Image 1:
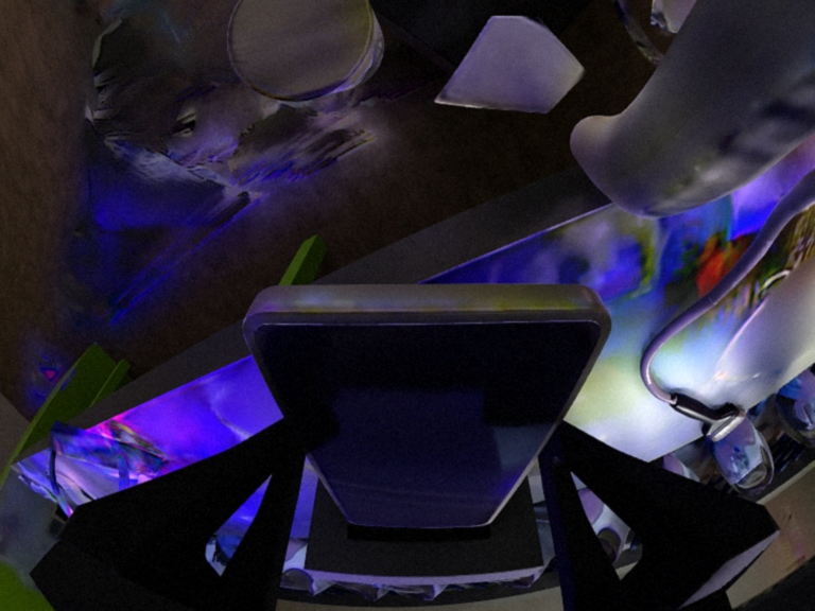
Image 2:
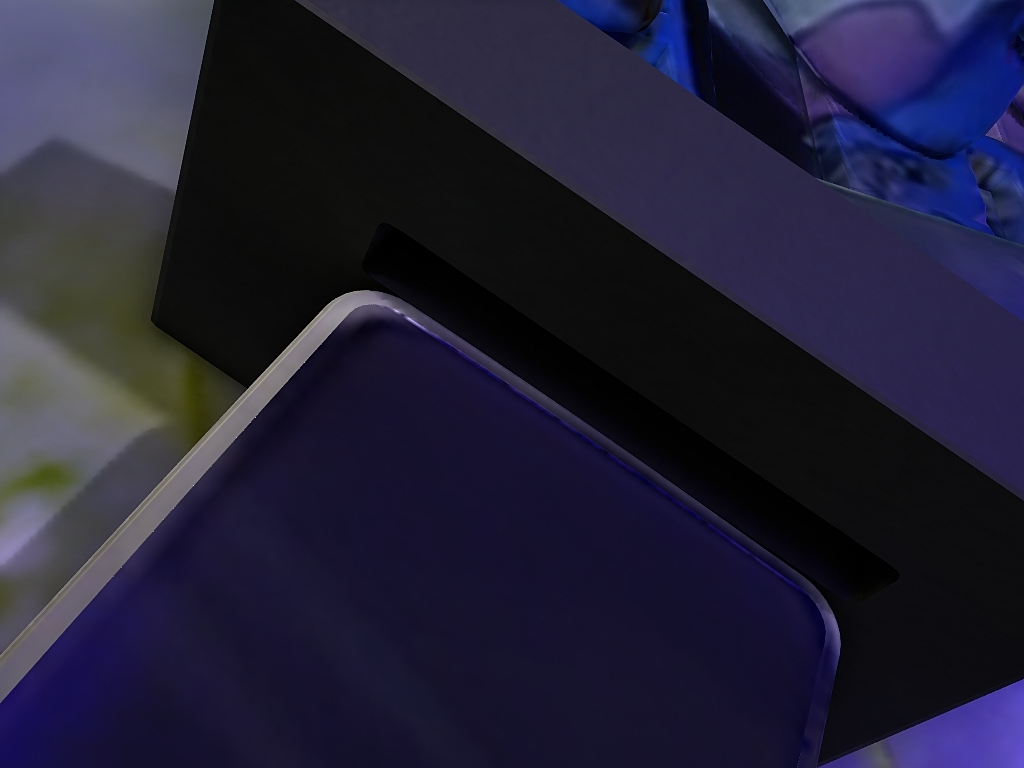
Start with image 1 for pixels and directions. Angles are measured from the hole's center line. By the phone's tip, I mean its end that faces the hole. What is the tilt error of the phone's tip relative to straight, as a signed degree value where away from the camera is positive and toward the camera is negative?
+4.7°
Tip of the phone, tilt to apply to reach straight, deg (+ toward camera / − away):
4.7°
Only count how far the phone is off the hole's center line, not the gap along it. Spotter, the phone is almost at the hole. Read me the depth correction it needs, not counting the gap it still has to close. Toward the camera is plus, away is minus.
+7.4 mm
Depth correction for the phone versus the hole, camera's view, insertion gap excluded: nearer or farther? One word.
nearer
